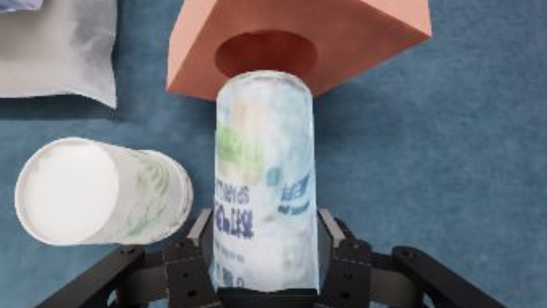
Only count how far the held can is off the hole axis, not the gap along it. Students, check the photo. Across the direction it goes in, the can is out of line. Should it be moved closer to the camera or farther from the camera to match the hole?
Closer
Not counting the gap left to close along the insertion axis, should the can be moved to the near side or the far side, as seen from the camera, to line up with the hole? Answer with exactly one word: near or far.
near
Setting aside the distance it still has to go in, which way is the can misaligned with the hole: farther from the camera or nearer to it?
Farther
